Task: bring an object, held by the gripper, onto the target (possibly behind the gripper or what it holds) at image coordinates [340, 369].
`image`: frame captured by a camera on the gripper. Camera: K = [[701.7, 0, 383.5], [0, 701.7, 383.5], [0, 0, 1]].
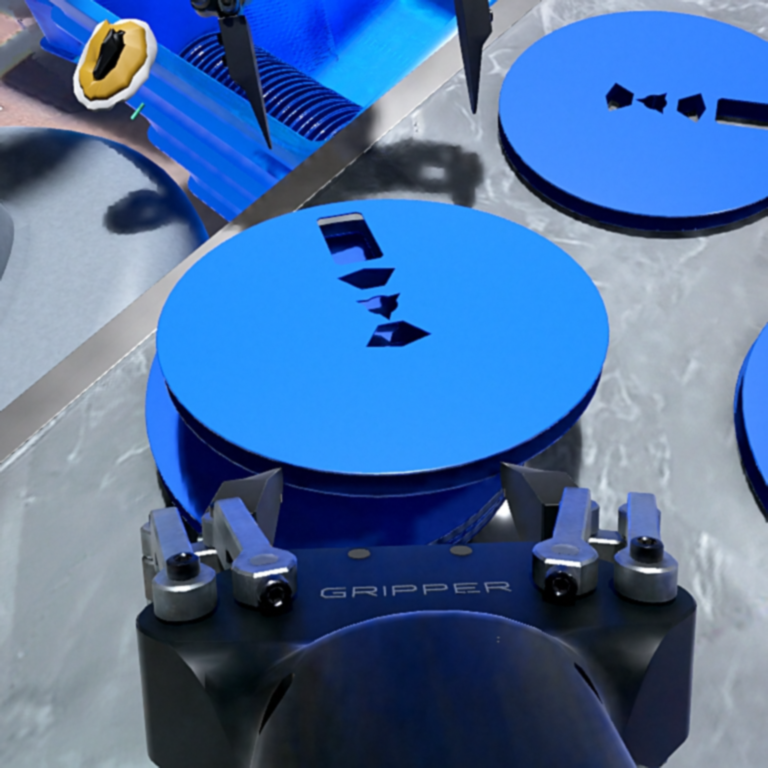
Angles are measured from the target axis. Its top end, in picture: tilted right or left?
right

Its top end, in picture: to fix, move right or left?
left

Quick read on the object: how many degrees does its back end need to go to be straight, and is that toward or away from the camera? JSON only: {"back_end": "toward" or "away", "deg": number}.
{"back_end": "toward", "deg": 16}

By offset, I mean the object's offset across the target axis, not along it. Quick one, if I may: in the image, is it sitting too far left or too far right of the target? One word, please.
right

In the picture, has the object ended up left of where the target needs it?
No
